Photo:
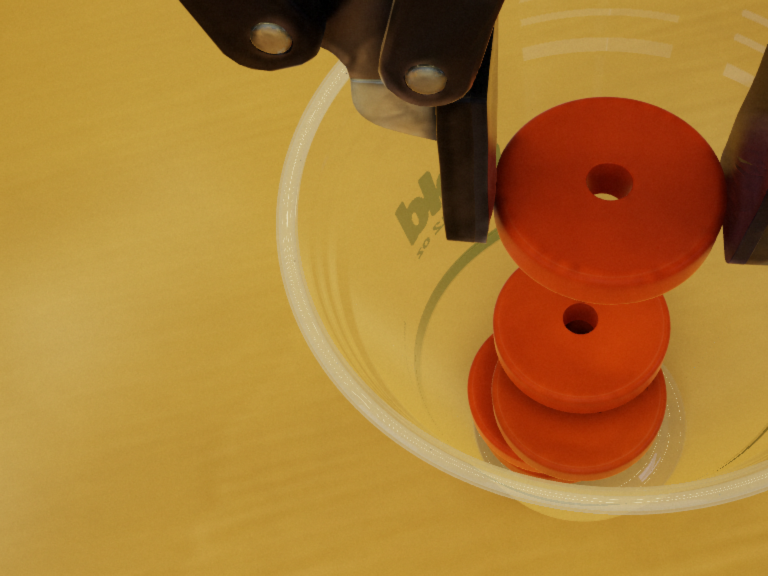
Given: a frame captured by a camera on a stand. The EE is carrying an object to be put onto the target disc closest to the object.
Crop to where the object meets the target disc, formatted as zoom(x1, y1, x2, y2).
zoom(368, 90, 768, 490)
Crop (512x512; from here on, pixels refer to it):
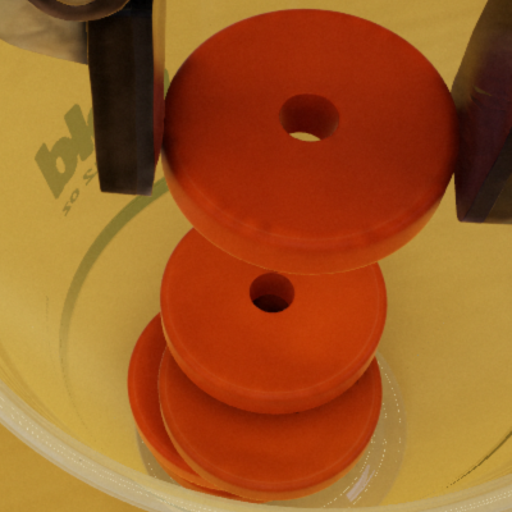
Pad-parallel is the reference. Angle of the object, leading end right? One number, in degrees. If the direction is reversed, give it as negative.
0
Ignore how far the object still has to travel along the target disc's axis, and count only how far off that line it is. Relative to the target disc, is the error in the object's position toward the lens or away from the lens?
Away from the lens
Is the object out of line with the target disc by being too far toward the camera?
No
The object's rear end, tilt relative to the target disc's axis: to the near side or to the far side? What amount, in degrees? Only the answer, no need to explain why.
2° to the far side
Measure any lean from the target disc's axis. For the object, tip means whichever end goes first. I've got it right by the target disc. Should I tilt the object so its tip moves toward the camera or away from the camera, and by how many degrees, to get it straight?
Tip away from the camera, 2°
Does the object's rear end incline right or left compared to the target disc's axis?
Right
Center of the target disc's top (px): [272, 292]
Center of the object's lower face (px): [300, 155]
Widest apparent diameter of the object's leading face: 285 px
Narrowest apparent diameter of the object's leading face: 232 px
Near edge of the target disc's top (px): [260, 396]
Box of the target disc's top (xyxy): [161, 196, 386, 397]
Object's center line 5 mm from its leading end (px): [305, 135]
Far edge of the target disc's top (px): [282, 195]
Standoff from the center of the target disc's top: 42.0 mm
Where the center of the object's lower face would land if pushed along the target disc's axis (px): [284, 285]
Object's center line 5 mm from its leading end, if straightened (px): [303, 136]
